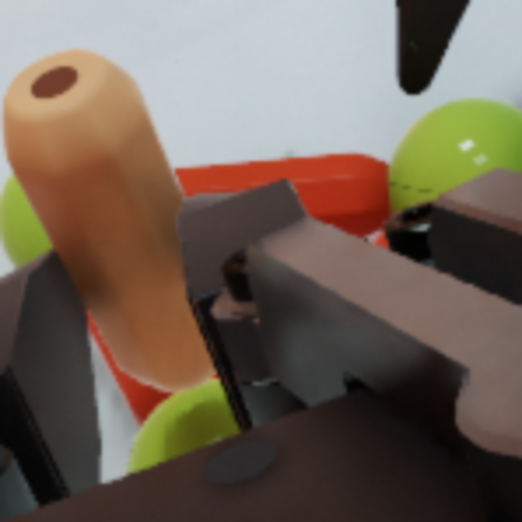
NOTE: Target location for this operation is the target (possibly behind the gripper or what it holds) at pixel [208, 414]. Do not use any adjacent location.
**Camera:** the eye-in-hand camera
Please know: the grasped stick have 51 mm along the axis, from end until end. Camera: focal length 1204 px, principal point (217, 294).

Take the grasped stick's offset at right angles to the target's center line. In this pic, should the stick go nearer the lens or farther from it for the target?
Farther

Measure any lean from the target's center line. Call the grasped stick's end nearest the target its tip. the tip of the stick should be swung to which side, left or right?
left

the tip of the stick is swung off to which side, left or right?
right
